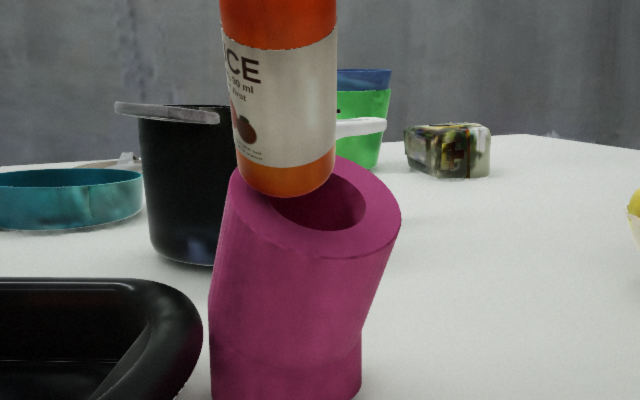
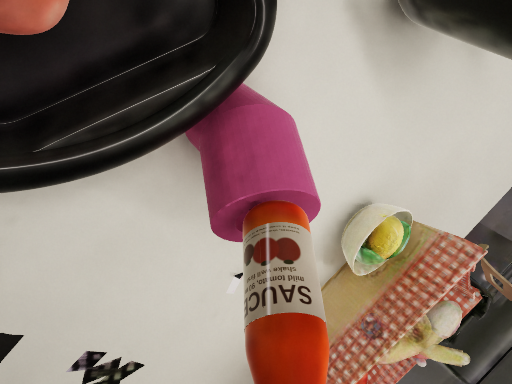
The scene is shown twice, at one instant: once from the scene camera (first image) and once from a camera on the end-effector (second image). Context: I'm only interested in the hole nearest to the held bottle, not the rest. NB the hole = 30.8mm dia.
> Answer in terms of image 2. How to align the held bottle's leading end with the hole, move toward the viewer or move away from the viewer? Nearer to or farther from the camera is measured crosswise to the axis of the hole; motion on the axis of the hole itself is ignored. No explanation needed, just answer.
away

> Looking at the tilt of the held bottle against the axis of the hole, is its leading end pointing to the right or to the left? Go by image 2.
right

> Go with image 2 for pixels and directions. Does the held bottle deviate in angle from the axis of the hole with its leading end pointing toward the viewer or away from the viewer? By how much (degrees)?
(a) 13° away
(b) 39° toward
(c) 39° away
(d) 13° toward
a

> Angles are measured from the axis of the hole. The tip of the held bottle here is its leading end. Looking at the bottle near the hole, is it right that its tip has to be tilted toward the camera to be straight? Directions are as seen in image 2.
Yes

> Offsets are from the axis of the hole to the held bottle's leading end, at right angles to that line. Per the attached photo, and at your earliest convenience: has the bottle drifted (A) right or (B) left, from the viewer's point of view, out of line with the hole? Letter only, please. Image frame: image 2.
A

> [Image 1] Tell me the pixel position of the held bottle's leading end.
(287, 173)

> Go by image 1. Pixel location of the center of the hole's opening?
(316, 197)

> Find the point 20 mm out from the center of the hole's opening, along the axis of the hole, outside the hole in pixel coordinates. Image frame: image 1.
(332, 142)

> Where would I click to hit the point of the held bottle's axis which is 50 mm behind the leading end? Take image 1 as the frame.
(279, 24)

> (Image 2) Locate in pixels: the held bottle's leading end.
(274, 215)

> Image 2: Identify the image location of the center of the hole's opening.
(266, 219)

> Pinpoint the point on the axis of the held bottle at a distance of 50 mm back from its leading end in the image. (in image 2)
(284, 325)

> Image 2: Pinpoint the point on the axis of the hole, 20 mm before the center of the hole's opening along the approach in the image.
(275, 258)

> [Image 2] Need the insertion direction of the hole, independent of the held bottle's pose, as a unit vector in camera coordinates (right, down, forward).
[-0.19, -0.85, 0.49]

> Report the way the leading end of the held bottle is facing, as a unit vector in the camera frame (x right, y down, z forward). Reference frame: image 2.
[-0.04, -0.74, 0.67]

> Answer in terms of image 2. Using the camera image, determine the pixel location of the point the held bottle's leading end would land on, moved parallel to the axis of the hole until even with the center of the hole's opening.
(272, 208)

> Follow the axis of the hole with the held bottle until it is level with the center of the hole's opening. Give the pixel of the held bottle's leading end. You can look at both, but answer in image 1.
(284, 183)
